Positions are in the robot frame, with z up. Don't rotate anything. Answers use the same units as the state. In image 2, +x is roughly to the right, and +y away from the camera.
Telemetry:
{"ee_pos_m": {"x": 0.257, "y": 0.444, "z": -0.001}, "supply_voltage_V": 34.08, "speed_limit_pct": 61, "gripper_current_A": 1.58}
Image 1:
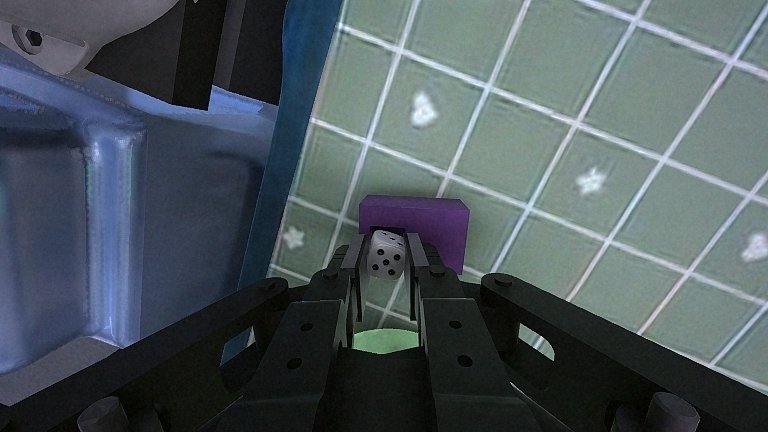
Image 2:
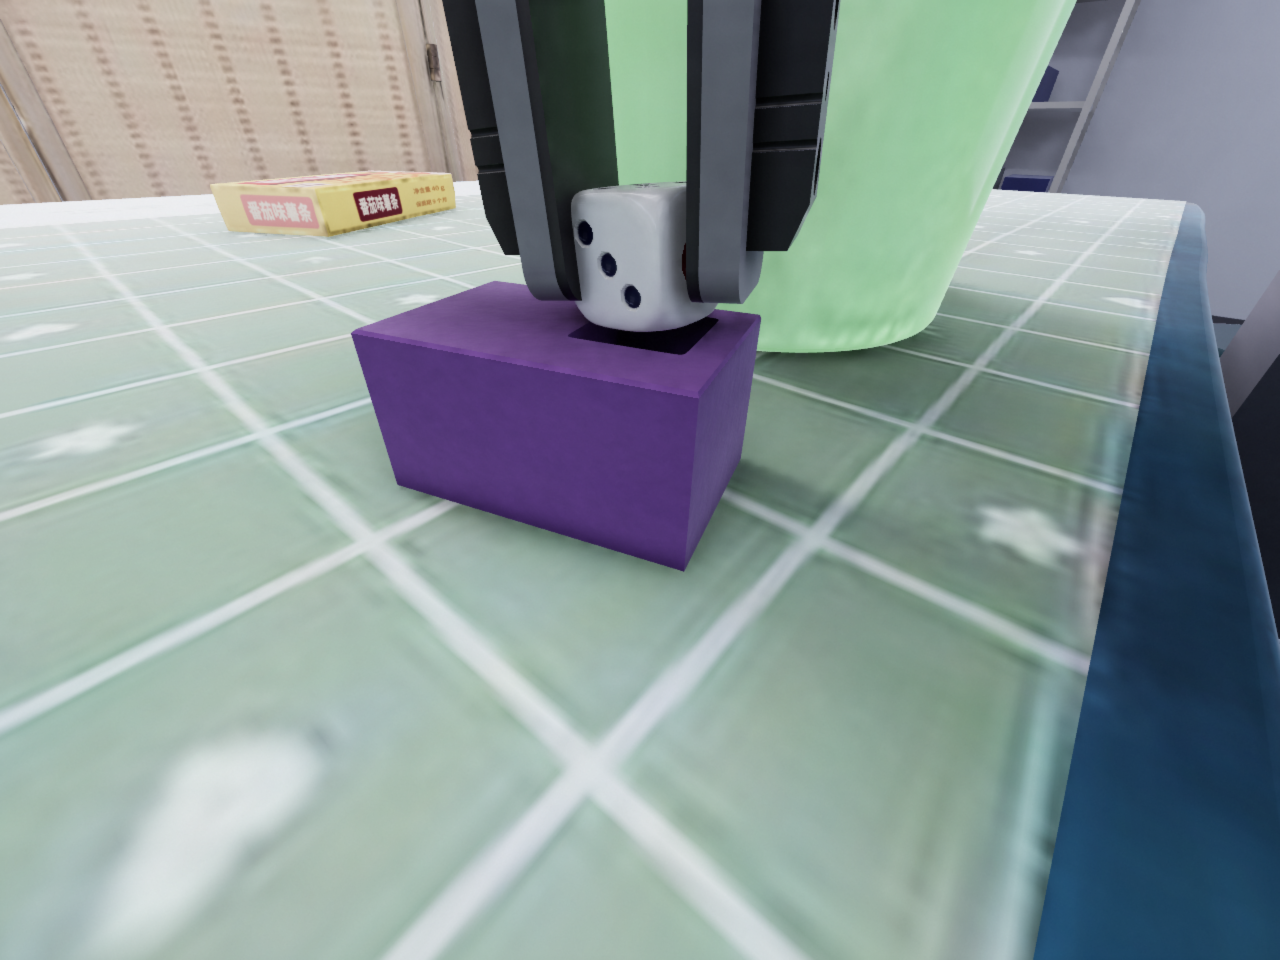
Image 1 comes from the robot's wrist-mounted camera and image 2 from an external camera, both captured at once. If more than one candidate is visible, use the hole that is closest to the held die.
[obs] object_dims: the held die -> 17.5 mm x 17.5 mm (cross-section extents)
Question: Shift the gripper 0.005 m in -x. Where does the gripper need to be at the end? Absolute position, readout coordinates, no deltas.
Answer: {"x": 0.252, "y": 0.444, "z": -0.001}
